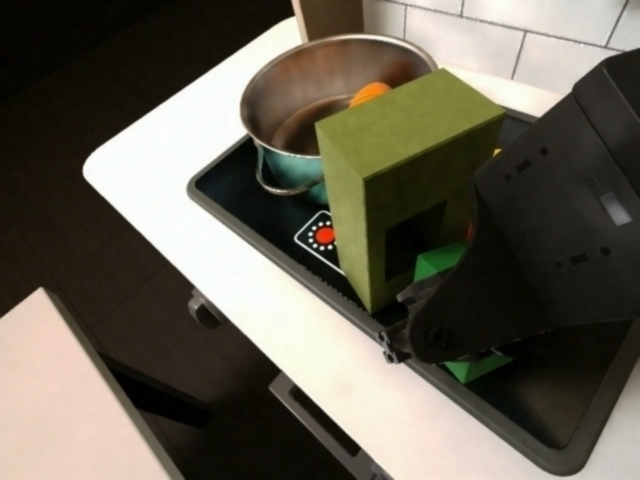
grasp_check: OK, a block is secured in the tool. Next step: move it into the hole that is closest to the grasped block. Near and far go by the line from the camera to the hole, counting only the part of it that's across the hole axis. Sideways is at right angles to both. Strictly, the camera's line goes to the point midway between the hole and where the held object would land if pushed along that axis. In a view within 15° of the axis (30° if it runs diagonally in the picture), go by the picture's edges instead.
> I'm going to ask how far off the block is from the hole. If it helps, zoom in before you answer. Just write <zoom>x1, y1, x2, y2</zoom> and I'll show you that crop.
<zoom>280, 160, 500, 380</zoom>
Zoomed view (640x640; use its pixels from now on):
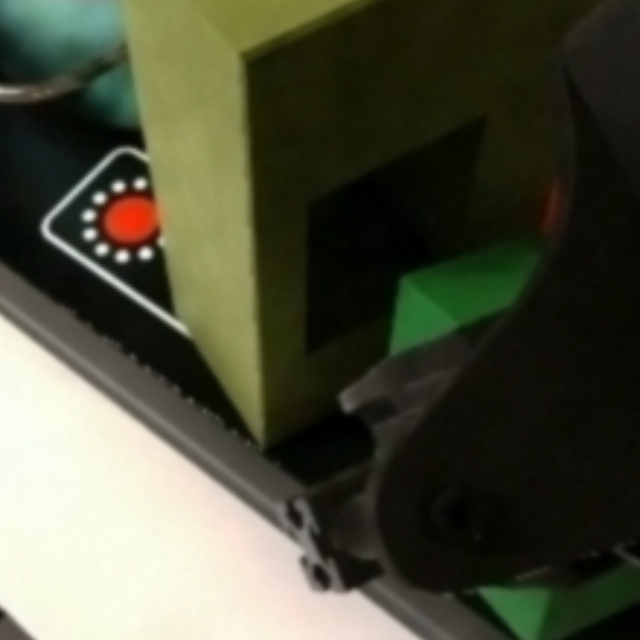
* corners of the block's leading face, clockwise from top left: (398, 275), (543, 228), (499, 420), (370, 471)
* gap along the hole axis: 12 mm
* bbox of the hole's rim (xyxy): [305, 112, 488, 356]
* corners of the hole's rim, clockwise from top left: (307, 203), (488, 112), (452, 279), (305, 356)
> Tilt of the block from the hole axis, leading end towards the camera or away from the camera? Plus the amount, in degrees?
14° away
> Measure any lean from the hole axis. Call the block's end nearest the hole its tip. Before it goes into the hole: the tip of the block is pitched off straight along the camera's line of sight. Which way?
Away from the lens
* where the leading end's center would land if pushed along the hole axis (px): (406, 297)
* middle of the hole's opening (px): (388, 245)
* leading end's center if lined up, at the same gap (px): (439, 306)
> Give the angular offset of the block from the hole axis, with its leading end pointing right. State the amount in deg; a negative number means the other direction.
-7
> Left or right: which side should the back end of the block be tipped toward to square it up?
Left
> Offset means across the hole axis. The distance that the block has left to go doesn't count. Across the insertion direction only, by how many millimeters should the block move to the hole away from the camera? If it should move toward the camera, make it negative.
-19 mm
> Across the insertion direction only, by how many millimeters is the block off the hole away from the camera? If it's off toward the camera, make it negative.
+19 mm
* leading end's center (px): (453, 354)
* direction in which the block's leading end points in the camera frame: [-0.41, -0.50, 0.76]
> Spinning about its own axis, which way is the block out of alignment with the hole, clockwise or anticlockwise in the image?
It's out clockwise.
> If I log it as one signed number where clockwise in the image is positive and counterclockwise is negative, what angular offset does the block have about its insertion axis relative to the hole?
14°
